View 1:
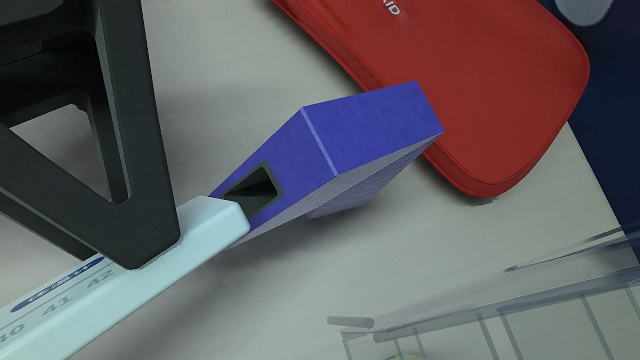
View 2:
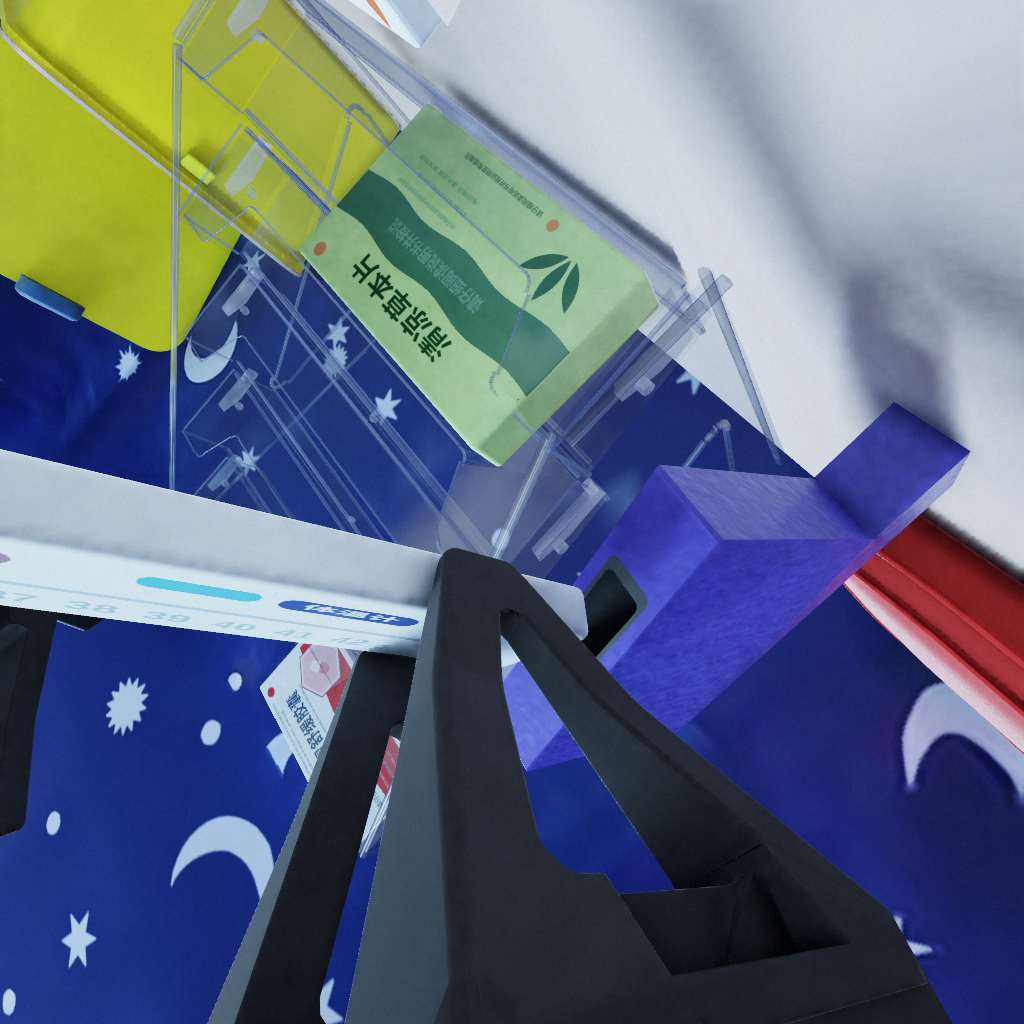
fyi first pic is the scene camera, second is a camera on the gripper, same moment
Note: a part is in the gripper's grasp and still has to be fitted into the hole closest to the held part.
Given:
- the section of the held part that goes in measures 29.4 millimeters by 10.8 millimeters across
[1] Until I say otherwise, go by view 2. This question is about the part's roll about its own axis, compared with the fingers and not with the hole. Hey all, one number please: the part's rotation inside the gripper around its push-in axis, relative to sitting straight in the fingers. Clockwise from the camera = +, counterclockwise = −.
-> 18°
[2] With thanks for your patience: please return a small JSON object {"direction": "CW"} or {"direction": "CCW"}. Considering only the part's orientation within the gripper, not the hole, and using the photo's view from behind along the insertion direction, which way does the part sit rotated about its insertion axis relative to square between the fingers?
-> {"direction": "CW"}
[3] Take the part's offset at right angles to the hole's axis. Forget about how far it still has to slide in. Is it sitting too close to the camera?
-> No
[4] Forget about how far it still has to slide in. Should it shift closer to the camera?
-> Yes
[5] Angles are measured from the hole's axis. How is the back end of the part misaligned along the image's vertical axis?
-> Tilted up
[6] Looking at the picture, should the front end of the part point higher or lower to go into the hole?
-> higher
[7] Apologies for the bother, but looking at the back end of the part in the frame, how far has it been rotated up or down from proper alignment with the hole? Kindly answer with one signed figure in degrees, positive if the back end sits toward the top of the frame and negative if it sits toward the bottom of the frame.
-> +12°
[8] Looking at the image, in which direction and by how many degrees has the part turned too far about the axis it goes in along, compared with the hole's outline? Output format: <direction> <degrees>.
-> clockwise 22
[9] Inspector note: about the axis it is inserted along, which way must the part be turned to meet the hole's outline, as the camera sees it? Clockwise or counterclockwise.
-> counterclockwise
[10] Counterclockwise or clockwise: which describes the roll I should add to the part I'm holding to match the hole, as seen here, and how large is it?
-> Counterclockwise, 22°.
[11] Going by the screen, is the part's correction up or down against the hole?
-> The correction is down on the screen.
